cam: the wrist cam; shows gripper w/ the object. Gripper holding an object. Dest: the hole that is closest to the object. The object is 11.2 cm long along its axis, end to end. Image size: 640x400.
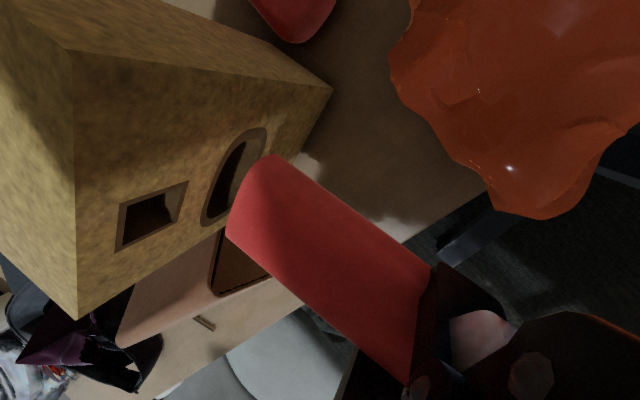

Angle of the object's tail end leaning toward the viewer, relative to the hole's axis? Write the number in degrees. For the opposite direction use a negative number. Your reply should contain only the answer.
6
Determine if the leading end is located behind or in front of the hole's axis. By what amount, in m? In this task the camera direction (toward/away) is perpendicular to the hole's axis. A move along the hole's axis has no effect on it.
in front, 0.0043 m
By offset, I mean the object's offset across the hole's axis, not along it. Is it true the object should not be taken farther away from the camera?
No
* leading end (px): (252, 198)
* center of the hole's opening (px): (233, 180)
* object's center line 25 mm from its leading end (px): (301, 236)
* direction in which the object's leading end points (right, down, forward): [-0.79, -0.58, 0.18]
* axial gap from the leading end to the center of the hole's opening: 0.0121 m
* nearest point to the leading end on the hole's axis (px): (256, 198)
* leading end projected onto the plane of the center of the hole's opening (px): (228, 179)
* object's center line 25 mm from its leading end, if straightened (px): (302, 237)
